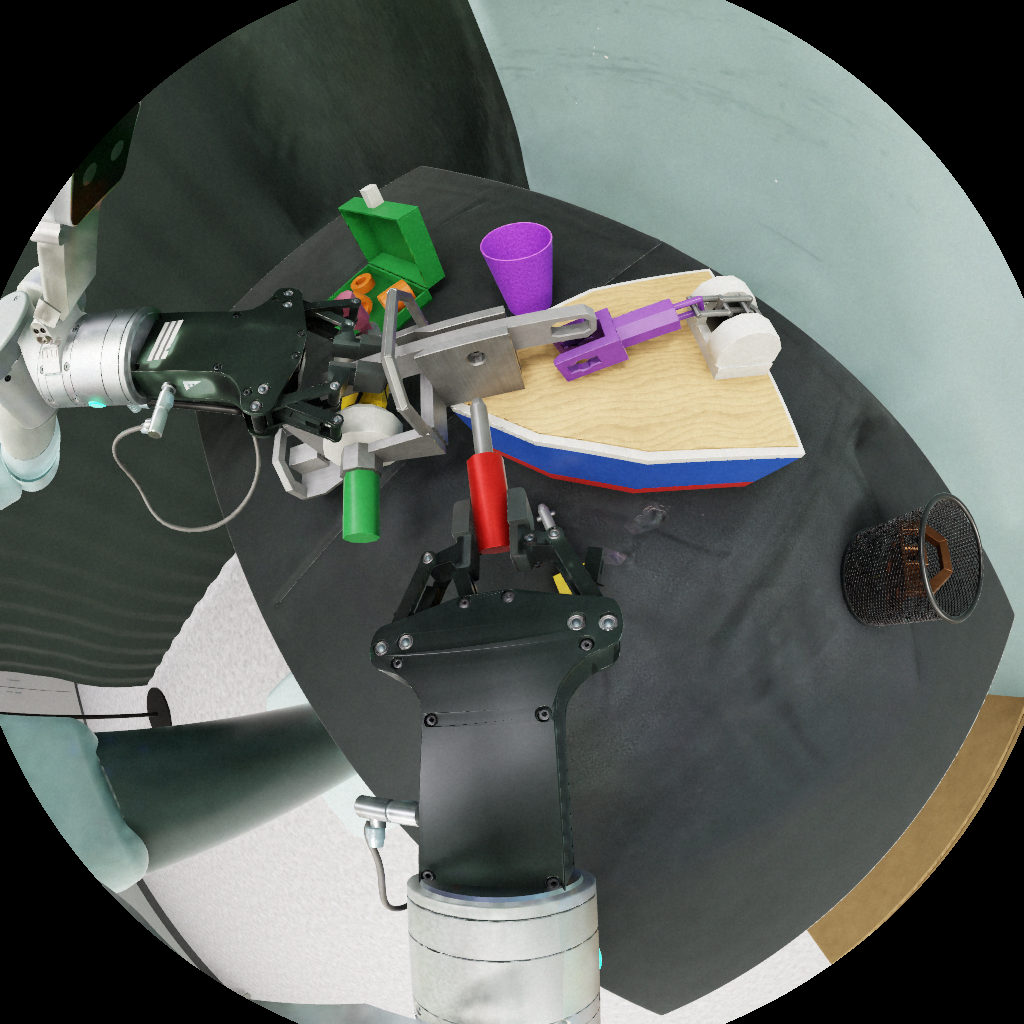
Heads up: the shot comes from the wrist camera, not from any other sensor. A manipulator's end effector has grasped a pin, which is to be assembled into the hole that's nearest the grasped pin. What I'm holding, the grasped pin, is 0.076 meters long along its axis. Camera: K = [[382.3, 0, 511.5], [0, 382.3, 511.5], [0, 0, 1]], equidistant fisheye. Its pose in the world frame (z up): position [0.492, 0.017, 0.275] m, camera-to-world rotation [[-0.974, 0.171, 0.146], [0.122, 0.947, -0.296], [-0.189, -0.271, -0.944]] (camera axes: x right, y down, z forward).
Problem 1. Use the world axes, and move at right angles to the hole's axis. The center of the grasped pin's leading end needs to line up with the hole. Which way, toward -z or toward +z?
+z

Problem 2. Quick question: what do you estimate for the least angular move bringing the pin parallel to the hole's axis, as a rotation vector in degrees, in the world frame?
[1, 0, -1]

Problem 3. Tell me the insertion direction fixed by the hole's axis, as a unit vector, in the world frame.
[0.00, -1.00, 0.01]

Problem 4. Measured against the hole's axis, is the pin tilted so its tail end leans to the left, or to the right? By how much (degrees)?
1° right

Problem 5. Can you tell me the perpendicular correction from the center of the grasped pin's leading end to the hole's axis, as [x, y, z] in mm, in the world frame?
[-2.1, 0.0, 1.9]

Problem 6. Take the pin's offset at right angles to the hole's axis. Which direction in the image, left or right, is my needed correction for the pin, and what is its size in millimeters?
Right, 1.6 mm

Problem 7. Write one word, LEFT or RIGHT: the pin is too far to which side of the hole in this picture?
LEFT
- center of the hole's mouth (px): [476, 358]
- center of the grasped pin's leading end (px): [477, 399]
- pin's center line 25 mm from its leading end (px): [483, 443]
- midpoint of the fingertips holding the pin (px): [494, 509]
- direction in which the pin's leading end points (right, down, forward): [-0.14, -0.95, 0.27]
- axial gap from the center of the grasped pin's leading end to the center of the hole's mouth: 25.0 mm
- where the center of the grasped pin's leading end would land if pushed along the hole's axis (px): [473, 361]
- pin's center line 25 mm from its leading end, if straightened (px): [481, 443]
